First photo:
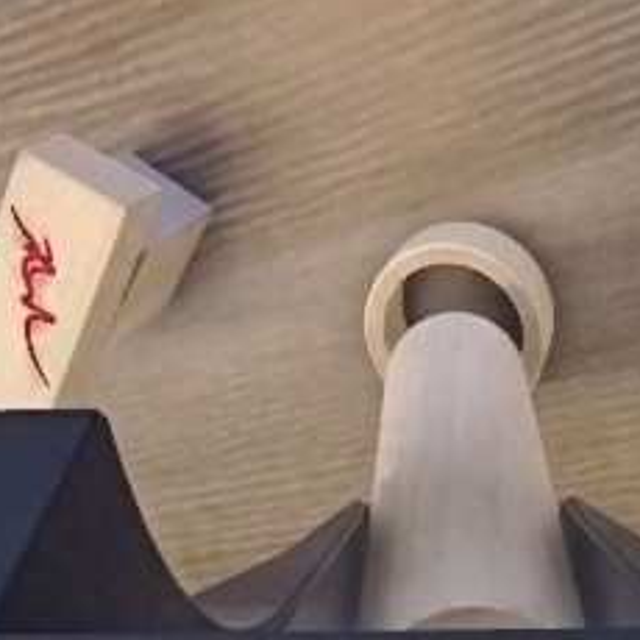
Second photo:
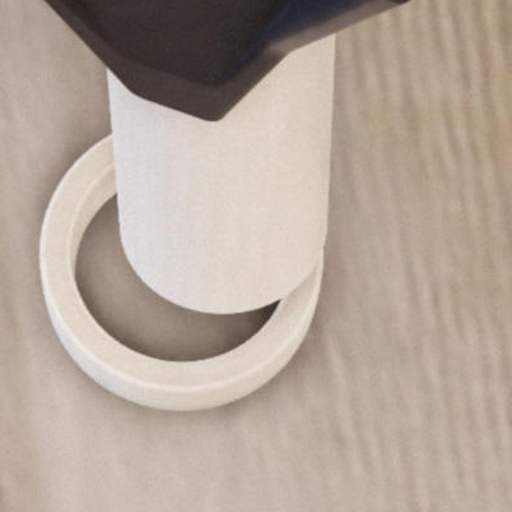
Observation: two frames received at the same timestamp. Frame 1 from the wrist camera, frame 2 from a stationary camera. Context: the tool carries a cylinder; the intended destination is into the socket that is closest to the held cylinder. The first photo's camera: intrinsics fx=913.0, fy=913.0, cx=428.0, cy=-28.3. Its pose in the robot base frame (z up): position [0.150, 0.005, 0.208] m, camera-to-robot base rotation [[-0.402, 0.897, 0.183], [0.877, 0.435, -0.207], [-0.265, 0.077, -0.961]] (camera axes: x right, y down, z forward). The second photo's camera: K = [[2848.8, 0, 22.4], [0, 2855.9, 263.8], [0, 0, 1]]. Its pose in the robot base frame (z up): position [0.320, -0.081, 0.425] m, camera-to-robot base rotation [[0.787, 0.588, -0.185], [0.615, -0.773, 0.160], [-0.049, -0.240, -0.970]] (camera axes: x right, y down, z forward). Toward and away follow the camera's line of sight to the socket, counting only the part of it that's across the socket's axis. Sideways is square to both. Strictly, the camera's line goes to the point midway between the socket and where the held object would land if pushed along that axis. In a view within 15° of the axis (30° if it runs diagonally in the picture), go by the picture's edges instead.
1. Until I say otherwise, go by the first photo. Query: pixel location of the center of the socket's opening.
[451, 335]
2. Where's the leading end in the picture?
[455, 381]
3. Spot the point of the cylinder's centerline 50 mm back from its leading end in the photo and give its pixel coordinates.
[463, 521]
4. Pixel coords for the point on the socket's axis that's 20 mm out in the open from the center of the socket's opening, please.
[427, 380]
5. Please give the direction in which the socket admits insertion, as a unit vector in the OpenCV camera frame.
[0.26, -0.08, 0.96]
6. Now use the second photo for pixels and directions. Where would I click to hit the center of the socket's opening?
[180, 251]
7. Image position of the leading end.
[223, 223]
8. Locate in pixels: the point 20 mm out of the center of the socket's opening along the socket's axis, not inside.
[181, 217]
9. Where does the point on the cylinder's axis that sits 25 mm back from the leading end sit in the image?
[222, 130]
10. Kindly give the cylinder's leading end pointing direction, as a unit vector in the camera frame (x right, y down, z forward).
[0.07, 0.49, 0.87]
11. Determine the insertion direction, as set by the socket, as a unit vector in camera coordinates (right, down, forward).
[0.05, 0.24, 0.97]
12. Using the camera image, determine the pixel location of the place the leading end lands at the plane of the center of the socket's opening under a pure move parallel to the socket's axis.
[222, 239]
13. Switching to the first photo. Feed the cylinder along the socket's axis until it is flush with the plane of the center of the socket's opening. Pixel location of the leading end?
[465, 360]
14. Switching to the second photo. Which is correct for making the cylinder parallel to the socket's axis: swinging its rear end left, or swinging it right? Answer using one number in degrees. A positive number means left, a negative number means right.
-1
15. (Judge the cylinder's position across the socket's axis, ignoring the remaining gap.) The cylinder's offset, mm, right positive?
6.1 mm
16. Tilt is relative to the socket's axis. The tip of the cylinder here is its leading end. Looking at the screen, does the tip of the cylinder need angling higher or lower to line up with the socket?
Higher
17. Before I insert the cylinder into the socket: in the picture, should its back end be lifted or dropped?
Dropped
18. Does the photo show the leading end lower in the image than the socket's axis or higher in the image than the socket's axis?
higher
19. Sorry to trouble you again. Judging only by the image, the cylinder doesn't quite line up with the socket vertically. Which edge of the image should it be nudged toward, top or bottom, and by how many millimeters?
Bottom, 1.9 mm
